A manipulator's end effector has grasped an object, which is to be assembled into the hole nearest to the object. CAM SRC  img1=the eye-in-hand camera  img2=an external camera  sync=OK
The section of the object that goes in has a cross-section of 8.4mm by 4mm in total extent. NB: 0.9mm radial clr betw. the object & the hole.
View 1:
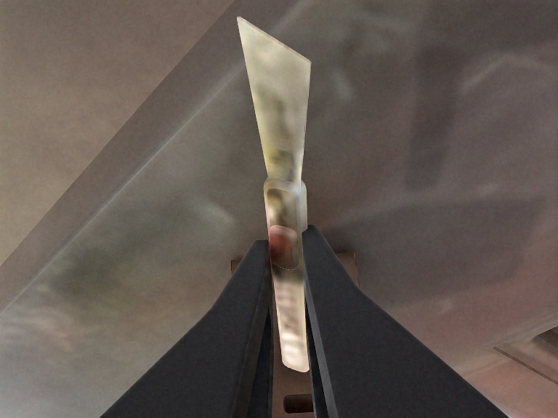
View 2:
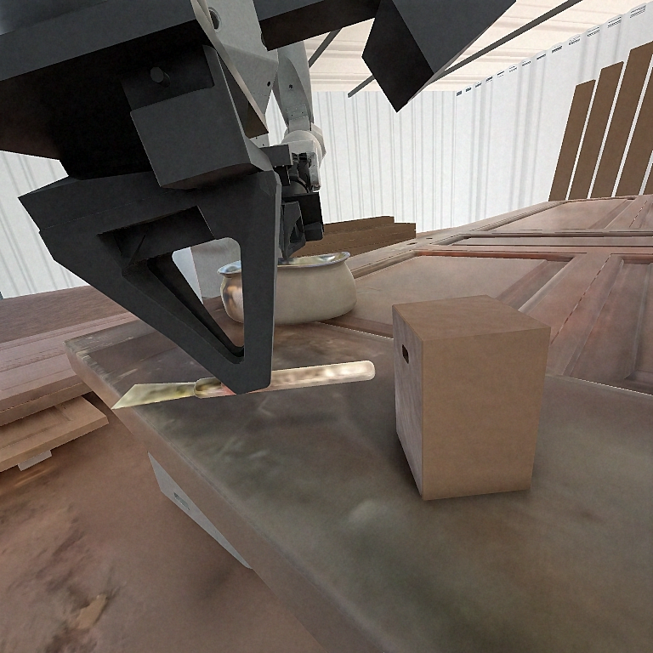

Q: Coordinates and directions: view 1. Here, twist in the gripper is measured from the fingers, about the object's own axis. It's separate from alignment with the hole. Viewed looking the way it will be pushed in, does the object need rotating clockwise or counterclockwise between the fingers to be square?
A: counterclockwise
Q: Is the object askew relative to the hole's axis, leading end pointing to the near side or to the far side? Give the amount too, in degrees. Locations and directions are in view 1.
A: 0.1° to the near side
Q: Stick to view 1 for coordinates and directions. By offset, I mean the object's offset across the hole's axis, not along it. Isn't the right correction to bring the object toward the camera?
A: Yes
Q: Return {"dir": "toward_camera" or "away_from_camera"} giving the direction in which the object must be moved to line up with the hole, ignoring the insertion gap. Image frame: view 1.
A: {"dir": "toward_camera"}
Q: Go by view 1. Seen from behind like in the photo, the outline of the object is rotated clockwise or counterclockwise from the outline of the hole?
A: clockwise
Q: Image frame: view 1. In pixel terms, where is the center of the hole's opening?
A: (300, 403)
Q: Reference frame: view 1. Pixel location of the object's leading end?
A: (297, 365)
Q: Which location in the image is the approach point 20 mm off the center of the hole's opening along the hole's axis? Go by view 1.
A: (298, 372)
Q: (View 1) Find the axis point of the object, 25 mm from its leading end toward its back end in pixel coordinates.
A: (293, 319)
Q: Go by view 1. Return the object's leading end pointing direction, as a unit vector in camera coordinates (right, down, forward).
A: [0.06, 0.67, 0.74]
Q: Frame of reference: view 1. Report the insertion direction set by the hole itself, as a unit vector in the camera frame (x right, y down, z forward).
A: [0.06, 0.67, 0.74]
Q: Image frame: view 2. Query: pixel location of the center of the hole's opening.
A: (405, 353)
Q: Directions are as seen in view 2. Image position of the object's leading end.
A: (374, 369)
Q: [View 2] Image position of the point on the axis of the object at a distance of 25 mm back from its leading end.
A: (315, 375)
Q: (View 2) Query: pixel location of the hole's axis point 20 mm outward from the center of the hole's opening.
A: (357, 359)
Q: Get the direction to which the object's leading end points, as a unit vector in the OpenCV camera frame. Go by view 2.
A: [0.99, -0.11, 0.00]
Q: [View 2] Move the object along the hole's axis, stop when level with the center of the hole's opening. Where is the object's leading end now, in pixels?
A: (405, 366)
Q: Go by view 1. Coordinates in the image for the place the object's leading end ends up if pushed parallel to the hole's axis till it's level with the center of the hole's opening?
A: (298, 386)
